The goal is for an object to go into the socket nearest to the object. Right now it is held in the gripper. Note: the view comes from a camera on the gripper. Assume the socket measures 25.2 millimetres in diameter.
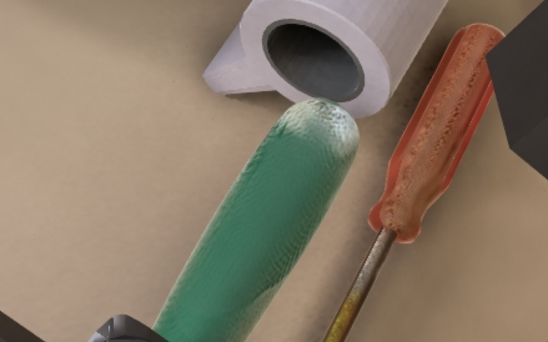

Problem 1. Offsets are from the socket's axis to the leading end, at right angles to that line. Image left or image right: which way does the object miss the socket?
Image right

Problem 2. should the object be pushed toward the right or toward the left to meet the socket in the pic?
toward the left

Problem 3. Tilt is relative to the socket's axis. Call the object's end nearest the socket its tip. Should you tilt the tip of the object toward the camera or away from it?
away

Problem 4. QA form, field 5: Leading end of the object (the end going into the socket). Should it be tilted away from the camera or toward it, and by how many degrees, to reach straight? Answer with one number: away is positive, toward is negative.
4°

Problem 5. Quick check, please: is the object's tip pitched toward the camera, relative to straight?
Yes
